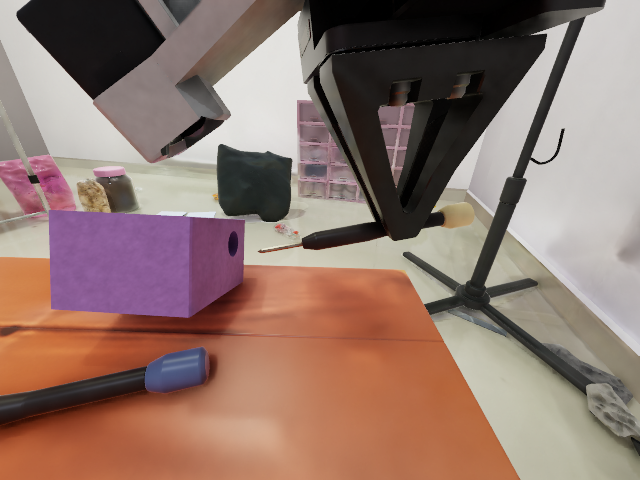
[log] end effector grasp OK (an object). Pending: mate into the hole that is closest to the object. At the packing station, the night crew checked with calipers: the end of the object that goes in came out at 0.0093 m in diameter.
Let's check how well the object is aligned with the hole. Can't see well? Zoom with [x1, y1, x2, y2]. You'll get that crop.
[210, 190, 350, 330]
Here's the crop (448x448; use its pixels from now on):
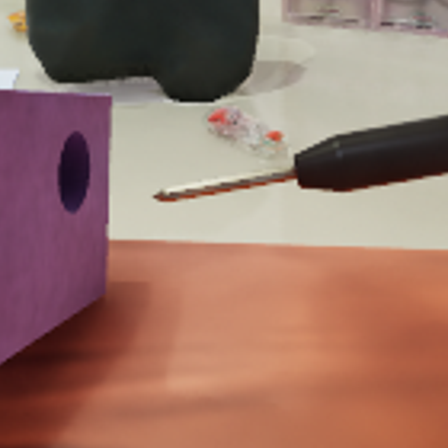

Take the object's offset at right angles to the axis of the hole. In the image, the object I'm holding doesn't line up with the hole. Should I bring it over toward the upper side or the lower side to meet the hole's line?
upper

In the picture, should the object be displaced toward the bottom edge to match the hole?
No

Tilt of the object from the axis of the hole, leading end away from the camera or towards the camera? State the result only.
Towards

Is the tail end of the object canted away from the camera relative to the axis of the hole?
Yes

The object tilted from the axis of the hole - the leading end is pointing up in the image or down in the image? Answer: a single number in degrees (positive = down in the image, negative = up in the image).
13

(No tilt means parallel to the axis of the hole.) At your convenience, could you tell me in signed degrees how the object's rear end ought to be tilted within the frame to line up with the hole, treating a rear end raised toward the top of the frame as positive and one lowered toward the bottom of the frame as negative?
-13°

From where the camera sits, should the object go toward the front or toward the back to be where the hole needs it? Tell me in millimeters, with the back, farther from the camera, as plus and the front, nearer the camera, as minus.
+6 mm

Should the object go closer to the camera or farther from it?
Farther

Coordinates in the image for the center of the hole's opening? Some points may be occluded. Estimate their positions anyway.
[75, 172]

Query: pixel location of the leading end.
[150, 198]

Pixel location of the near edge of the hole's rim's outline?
[58, 170]

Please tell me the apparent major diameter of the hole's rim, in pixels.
82 px

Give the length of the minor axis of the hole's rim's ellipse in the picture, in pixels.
31 px

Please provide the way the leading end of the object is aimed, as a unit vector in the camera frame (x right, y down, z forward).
[-0.98, 0.18, -0.10]

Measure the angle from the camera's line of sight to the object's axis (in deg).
81°

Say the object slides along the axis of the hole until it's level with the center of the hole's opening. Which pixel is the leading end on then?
[58, 193]

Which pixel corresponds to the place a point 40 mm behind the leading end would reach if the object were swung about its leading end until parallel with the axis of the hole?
[414, 212]

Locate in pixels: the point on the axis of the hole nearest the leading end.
[162, 176]

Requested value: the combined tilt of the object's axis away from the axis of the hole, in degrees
15°
